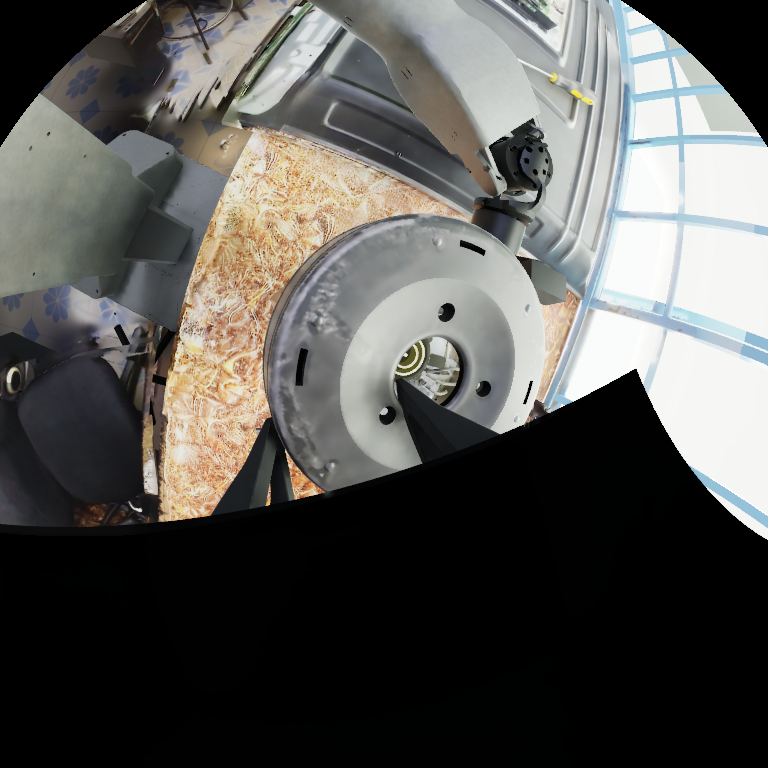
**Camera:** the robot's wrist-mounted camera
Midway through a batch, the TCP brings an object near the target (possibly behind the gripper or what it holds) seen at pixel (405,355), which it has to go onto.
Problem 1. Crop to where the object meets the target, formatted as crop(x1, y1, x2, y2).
crop(180, 90, 570, 480)
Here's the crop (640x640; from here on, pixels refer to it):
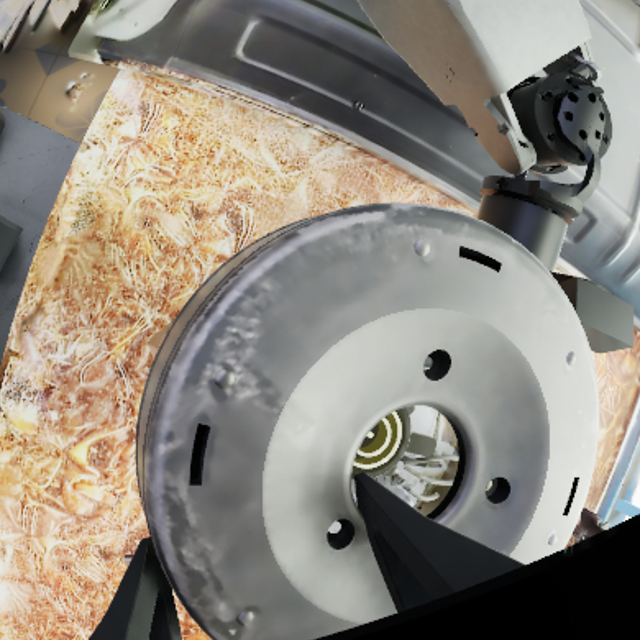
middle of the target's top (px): (370, 434)
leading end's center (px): (380, 451)
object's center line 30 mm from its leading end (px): (428, 480)
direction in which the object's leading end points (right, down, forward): [-0.37, -0.32, 0.88]
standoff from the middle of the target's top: 18.9 mm
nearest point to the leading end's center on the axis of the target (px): (394, 449)
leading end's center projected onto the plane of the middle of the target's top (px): (357, 436)
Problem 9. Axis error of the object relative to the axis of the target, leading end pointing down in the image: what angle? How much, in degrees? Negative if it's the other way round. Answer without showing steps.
1
